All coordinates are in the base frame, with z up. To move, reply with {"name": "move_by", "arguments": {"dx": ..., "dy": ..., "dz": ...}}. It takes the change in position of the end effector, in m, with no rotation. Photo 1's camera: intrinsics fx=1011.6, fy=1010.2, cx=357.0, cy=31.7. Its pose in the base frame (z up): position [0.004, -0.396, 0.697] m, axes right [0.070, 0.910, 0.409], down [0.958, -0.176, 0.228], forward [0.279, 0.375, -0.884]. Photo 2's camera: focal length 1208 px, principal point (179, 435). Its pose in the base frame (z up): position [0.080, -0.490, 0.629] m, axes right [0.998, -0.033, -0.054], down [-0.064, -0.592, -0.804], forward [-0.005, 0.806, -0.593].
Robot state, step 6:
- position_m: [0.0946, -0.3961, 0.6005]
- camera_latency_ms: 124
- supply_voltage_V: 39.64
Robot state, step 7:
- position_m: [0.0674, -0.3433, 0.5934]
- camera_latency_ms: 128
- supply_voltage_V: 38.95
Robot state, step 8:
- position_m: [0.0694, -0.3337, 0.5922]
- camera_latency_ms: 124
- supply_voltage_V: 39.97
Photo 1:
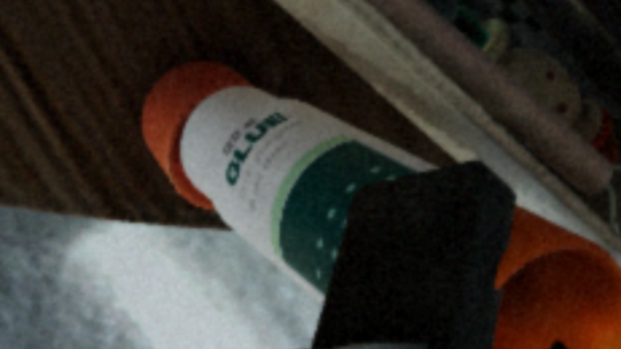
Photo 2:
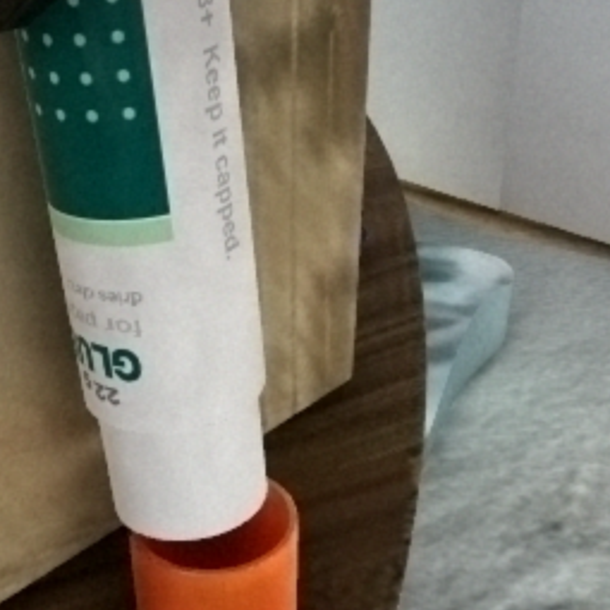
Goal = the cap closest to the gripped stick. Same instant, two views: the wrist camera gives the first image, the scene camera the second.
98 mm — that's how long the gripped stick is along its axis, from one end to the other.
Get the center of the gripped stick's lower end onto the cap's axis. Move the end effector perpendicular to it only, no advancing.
{"name": "move_by", "arguments": {"dx": 0.0031, "dy": -0.0003, "dz": 0.0000}}

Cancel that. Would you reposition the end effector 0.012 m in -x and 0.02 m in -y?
{"name": "move_by", "arguments": {"dx": -0.0120, "dy": -0.0200, "dz": 0.0000}}

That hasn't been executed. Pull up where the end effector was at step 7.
[0.0674, -0.3433, 0.5934]

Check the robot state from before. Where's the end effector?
[0.0694, -0.3337, 0.5922]

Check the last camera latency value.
124 ms
